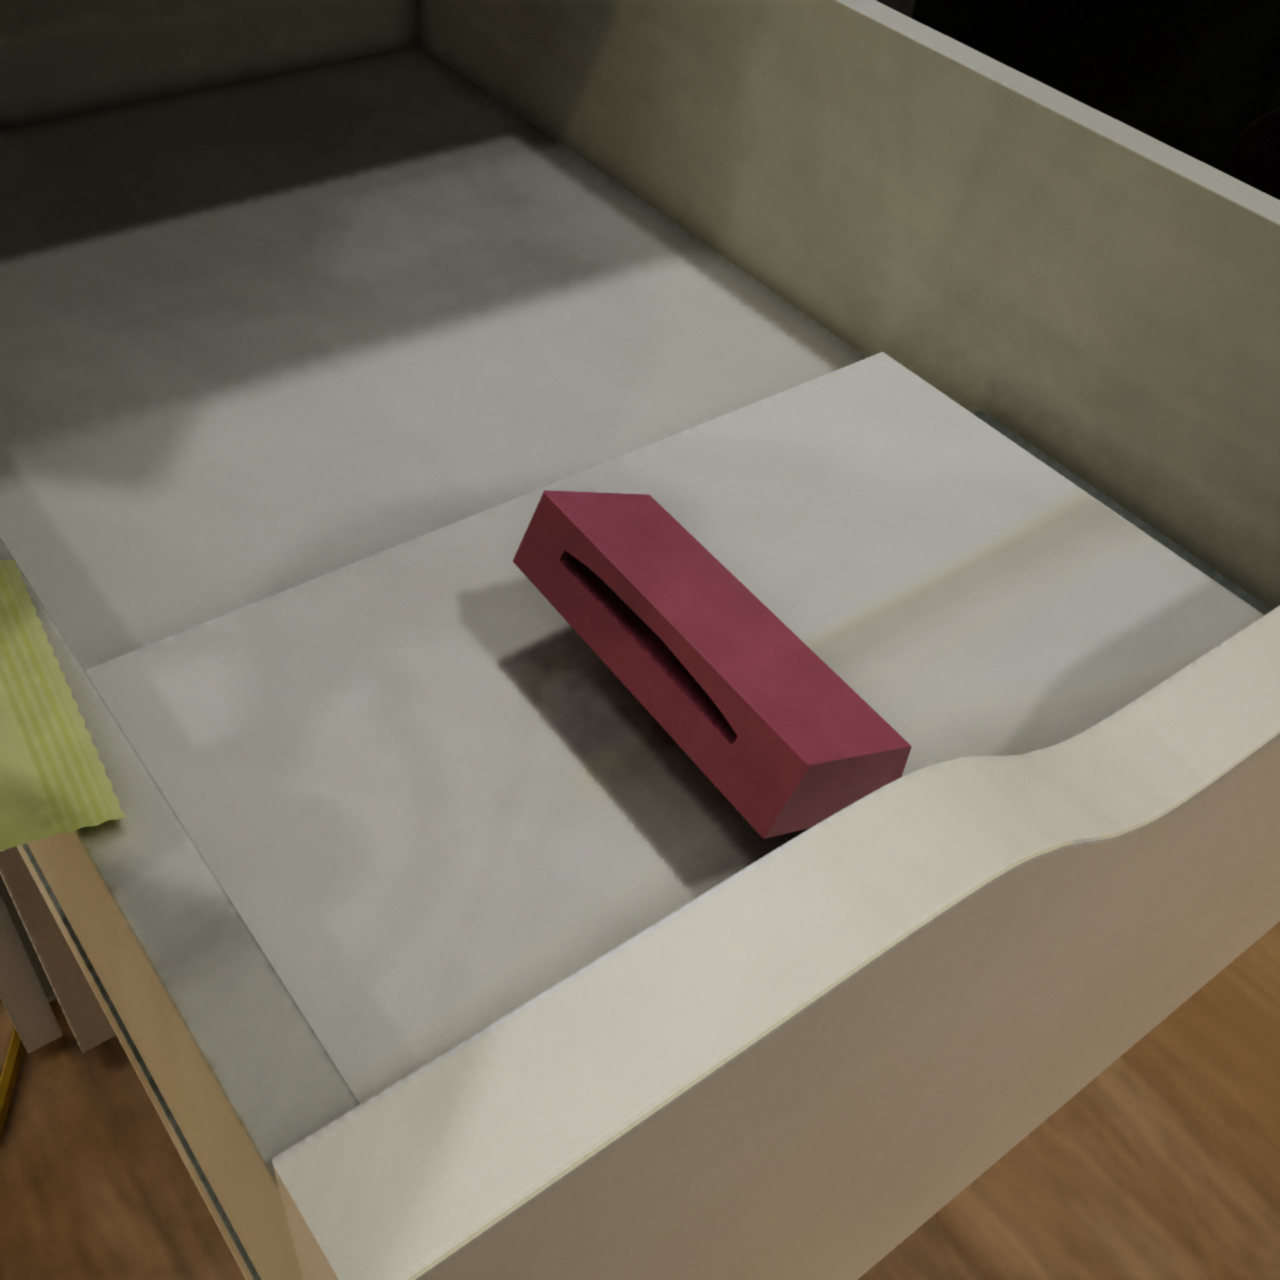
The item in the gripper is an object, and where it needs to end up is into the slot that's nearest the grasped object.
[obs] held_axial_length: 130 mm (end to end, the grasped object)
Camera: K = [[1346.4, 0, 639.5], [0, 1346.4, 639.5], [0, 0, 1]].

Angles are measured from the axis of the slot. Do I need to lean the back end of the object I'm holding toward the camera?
Yes.
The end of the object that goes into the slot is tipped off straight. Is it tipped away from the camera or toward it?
toward
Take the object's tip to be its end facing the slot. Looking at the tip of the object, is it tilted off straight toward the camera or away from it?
Toward
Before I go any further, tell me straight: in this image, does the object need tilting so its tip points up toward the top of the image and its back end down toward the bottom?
No
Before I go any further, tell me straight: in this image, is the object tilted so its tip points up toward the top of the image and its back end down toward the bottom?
Yes
